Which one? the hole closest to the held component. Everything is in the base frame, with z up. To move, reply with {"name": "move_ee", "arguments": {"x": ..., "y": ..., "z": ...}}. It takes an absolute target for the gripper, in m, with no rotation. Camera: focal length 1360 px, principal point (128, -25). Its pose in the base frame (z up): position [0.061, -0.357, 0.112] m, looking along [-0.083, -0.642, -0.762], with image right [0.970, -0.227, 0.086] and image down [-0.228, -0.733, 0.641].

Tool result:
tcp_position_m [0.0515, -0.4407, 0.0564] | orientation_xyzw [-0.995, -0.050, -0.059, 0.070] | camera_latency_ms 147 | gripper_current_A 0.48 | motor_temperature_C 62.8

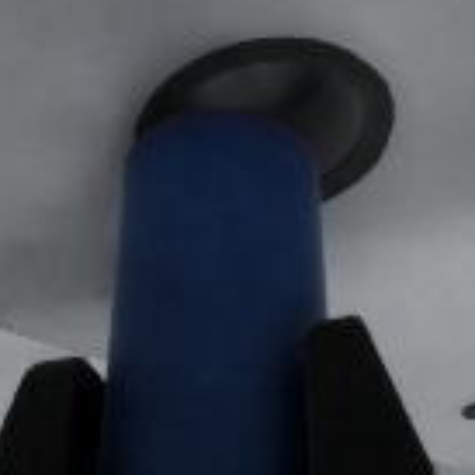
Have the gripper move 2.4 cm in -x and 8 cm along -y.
{"name": "move_ee", "arguments": {"x": 0.0275, "y": -0.5207, "z": 0.0564}}
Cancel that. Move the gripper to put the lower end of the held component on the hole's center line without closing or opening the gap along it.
{"name": "move_ee", "arguments": {"x": 0.0558, "y": -0.4397, "z": 0.0564}}
